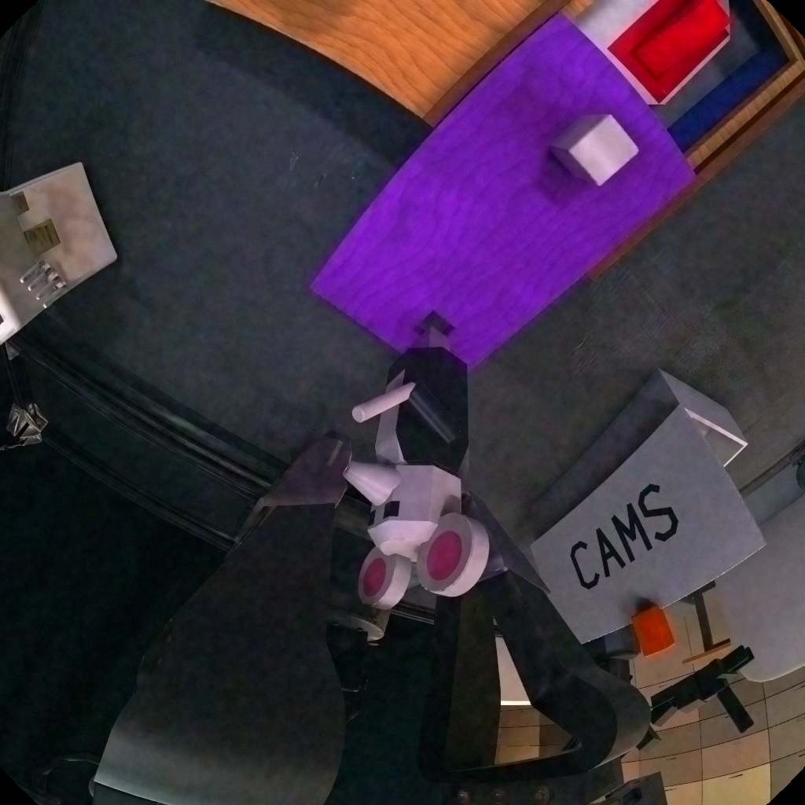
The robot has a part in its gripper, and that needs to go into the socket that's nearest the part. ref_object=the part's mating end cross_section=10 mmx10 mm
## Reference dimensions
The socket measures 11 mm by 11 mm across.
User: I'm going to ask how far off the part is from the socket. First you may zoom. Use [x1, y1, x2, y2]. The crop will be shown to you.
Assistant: [360, 270, 490, 400]
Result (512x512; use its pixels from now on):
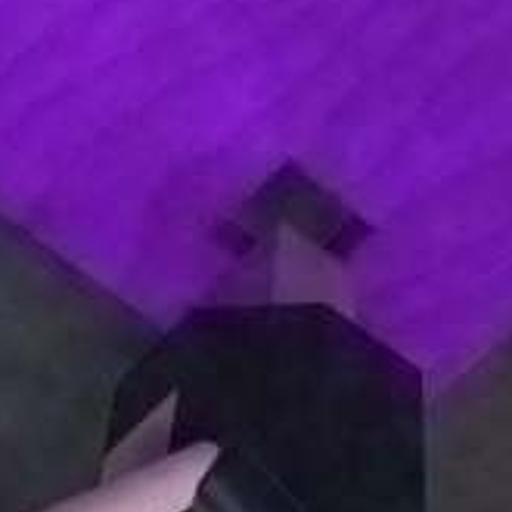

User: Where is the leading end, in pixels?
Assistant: [287, 258]

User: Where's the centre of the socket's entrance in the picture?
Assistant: [291, 232]

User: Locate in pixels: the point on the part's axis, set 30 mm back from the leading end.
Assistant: [270, 467]

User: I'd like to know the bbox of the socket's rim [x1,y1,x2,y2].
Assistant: [208, 158, 374, 301]

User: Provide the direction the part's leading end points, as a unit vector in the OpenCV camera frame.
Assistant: [0.11, -0.72, 0.68]

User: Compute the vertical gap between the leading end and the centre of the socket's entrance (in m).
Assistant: 0.0017 m

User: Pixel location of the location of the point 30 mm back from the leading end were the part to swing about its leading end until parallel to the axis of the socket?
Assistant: [270, 442]

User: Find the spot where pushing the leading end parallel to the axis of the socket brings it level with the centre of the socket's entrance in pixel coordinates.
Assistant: [287, 250]

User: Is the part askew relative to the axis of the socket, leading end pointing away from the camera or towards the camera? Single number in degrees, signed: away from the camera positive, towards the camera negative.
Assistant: -5

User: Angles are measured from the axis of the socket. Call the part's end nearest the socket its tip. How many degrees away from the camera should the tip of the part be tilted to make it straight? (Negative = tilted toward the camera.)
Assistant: 5°

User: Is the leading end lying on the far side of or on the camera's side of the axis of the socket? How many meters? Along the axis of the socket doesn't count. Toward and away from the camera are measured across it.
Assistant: Far side, 0.0021 m

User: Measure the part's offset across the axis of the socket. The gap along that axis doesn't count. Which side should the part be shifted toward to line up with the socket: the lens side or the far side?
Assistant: the lens side

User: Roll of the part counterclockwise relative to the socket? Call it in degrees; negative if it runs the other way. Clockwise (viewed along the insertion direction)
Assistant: +2

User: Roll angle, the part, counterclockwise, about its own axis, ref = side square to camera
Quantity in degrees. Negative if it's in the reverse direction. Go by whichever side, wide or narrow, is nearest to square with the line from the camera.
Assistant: -36

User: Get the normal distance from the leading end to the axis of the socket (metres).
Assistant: 0.0021 m
